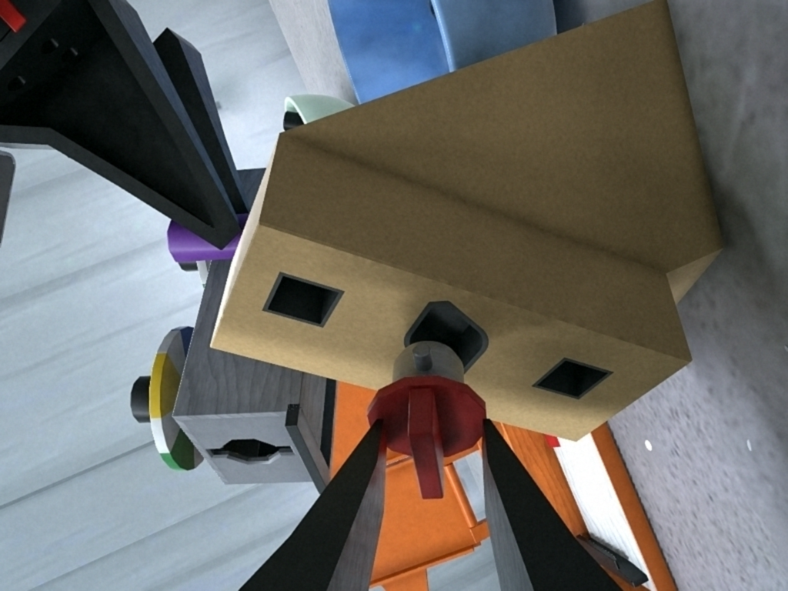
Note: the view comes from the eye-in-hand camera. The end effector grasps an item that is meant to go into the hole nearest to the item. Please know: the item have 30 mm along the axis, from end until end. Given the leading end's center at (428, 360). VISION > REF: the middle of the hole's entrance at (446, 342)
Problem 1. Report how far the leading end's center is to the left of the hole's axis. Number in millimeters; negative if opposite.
4.4
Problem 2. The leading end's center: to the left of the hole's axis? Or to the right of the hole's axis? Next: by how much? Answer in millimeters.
Left, 4.4 mm
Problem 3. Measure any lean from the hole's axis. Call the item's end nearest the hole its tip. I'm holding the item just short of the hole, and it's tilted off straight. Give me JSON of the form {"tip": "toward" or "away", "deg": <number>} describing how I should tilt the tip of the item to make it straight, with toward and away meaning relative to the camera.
{"tip": "toward", "deg": 9}
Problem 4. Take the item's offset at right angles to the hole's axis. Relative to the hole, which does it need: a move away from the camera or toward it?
away
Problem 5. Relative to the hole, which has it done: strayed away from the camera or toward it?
toward
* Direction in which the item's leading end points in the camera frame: [0.05, -0.66, 0.75]
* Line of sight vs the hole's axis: 54°
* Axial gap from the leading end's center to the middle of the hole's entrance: 6.5 mm
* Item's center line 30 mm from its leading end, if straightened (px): (428, 477)
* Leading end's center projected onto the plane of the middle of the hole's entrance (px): (428, 338)
